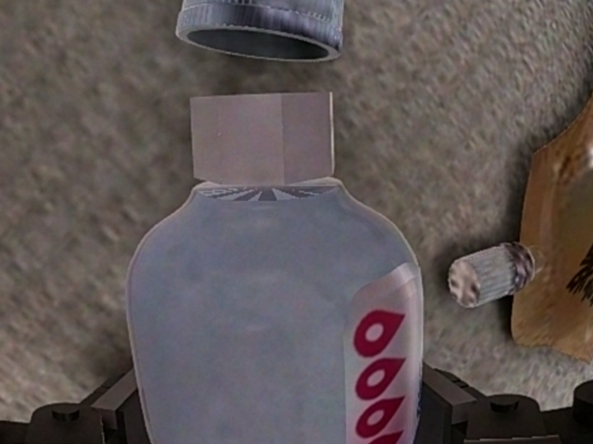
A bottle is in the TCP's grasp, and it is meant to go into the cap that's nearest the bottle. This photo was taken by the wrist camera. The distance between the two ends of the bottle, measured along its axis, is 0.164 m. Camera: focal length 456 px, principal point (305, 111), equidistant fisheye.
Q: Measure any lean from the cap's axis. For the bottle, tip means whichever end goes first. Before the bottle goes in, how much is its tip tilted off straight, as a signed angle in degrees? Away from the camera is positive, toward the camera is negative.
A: -3.0°
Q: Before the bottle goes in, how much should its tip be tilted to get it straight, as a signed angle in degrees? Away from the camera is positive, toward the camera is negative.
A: +3.0°
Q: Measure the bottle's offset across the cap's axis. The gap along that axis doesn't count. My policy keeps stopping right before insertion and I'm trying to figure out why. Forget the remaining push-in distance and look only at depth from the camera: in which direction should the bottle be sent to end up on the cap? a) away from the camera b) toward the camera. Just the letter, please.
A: a
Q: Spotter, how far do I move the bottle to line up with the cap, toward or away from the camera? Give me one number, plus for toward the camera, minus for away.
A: -4.1 mm
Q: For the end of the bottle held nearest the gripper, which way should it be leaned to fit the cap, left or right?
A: left
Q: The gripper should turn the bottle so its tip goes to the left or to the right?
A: So the tip goes to the right.
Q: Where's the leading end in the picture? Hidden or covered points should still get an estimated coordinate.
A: (263, 94)
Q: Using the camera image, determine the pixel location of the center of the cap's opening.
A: (257, 45)
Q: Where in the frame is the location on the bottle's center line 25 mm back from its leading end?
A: (268, 233)
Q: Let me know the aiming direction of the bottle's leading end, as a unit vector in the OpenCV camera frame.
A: [-0.03, -1.00, -0.04]
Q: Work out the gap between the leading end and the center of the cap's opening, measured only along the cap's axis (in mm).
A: 9.1
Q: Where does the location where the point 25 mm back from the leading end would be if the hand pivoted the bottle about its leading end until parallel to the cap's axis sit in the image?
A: (246, 234)
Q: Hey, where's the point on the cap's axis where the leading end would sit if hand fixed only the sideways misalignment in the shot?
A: (251, 94)
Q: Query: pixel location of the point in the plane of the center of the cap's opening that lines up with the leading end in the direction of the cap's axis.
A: (270, 43)
